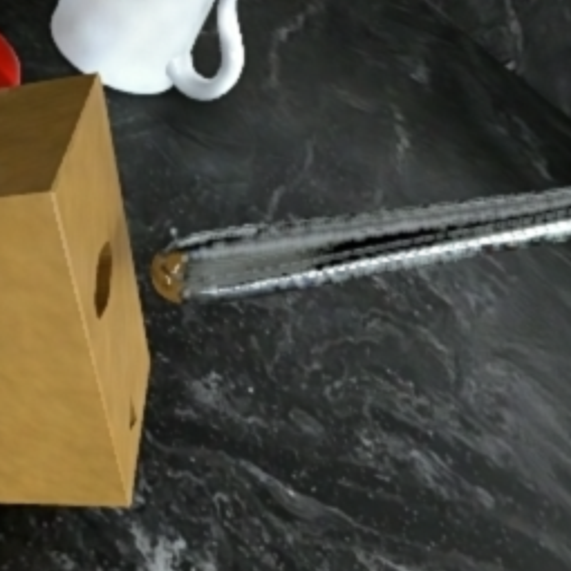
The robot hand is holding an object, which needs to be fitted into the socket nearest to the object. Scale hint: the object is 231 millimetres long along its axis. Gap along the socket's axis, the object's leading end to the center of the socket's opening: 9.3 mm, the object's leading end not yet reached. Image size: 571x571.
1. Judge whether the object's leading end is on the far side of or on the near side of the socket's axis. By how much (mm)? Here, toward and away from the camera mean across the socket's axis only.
Unclear from this view: somewhere between 1.0 mm to the near side and 9.0 mm to the far side. A closer look or another angle would help.

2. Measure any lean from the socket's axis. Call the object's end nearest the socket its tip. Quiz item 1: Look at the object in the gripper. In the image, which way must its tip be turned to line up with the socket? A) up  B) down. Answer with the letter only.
A

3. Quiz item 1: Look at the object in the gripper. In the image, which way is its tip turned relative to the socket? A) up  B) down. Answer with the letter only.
B

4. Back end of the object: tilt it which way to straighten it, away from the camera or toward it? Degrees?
Toward the camera, 5°

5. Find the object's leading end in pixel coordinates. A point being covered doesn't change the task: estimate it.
(151, 274)

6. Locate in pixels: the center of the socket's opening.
(103, 278)

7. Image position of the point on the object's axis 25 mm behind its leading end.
(269, 256)

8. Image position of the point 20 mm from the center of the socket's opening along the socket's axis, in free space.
(198, 271)

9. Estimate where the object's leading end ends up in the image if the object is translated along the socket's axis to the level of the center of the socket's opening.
(110, 277)

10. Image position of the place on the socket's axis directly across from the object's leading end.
(146, 275)
